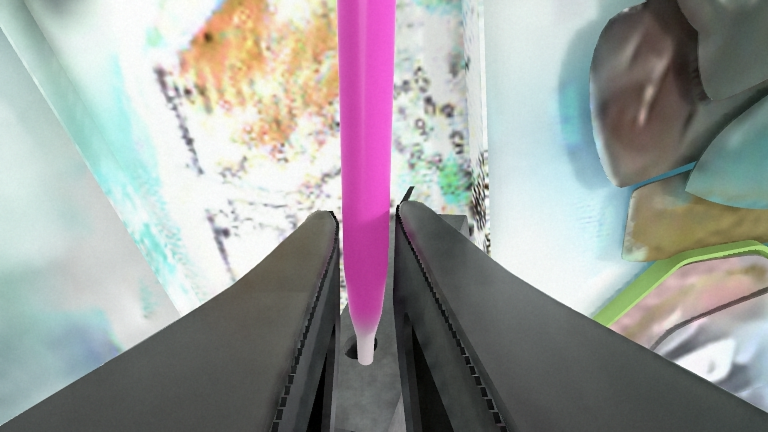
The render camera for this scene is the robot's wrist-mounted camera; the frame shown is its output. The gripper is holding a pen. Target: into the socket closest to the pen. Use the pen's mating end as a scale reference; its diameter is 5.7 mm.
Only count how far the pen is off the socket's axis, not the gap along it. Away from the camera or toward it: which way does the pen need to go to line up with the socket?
away
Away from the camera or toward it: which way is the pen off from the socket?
toward
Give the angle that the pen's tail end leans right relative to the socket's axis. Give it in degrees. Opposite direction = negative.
11
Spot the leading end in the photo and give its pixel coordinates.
[365, 359]
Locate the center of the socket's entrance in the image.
[360, 345]
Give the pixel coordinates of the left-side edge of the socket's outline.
[343, 351]
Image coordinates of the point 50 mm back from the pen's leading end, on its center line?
[366, 98]
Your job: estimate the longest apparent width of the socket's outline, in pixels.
36 px
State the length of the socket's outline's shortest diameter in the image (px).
26 px
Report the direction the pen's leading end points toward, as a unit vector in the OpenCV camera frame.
[-0.02, 0.84, 0.54]
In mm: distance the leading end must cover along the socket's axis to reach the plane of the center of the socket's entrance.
3.1 mm
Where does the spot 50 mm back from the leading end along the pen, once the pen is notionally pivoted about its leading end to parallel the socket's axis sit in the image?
[290, 105]
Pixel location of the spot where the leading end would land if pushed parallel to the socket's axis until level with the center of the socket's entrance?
[368, 370]
